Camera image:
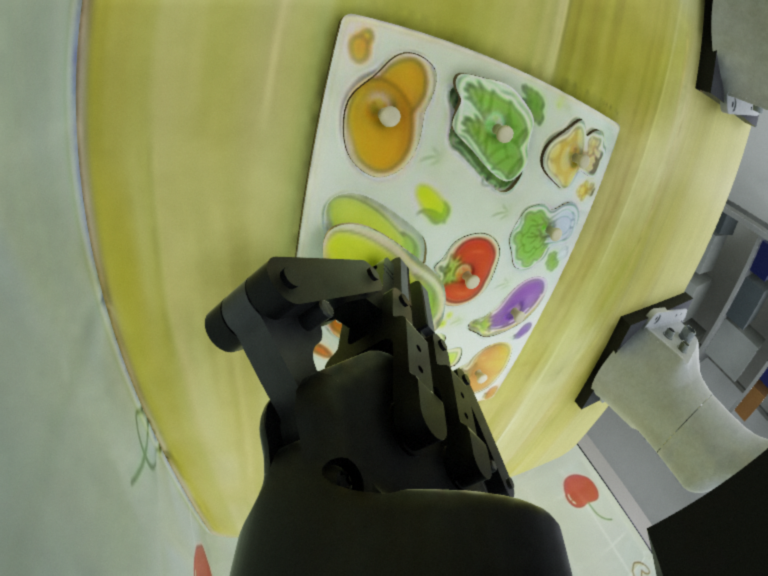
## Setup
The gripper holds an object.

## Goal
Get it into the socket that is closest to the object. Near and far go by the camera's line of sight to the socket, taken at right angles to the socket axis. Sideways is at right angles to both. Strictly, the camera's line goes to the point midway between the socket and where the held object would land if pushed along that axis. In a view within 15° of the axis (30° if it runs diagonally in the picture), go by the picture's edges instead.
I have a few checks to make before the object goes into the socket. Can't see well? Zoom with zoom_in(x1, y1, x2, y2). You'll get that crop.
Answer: zoom_in(230, 160, 450, 380)
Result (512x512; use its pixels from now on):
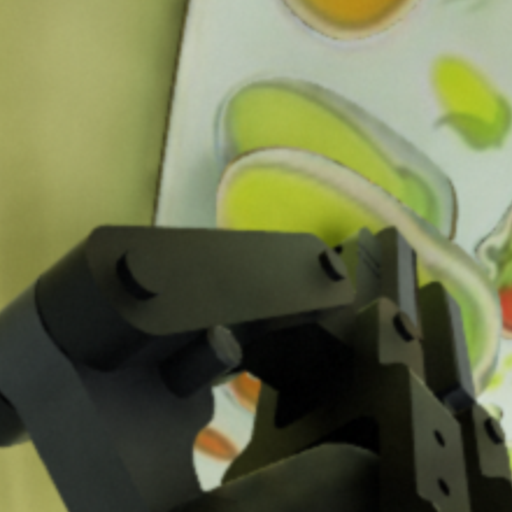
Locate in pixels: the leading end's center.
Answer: [359, 293]
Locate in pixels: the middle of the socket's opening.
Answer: [342, 201]
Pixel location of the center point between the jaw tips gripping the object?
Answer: [387, 304]
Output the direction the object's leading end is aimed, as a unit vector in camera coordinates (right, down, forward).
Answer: [-0.19, -0.40, 0.90]
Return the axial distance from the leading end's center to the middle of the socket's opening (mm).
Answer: 35.7 mm
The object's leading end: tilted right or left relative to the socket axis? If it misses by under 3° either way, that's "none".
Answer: none
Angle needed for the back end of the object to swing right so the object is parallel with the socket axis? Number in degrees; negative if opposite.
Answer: 0.9
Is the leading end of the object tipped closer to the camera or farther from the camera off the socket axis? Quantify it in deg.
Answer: Farther, 13.3°
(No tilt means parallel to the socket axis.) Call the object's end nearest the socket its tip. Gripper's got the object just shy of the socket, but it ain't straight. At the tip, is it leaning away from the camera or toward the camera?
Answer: Away
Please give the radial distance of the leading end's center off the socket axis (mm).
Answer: 7.9 mm
